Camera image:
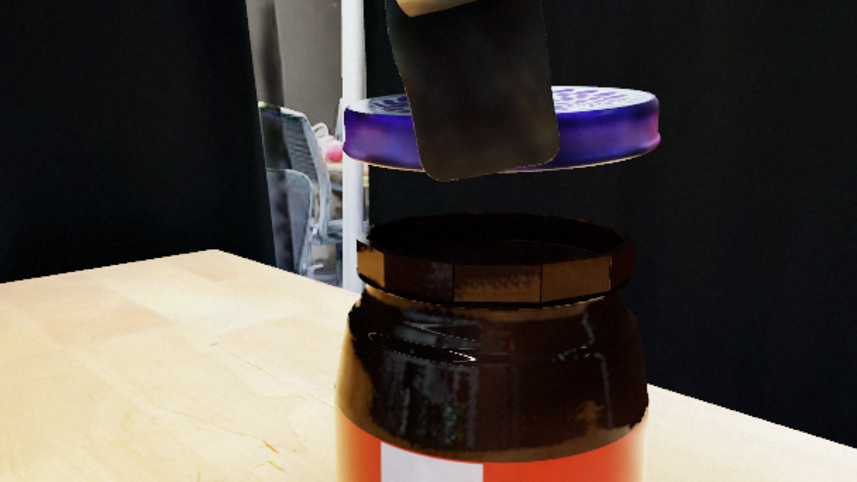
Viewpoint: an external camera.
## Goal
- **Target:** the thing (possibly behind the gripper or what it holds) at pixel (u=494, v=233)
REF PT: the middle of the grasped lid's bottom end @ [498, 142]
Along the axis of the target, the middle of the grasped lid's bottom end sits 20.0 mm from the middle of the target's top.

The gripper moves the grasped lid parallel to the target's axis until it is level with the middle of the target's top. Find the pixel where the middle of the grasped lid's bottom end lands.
[496, 232]
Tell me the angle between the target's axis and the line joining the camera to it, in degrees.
79°
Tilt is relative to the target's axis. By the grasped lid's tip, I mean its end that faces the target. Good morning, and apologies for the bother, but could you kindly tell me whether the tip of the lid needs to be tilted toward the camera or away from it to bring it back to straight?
Toward
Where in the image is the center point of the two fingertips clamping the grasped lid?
[506, 166]
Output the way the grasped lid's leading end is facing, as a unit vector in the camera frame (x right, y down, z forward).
[0.04, 0.95, 0.30]
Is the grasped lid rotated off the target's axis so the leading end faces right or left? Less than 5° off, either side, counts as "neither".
neither
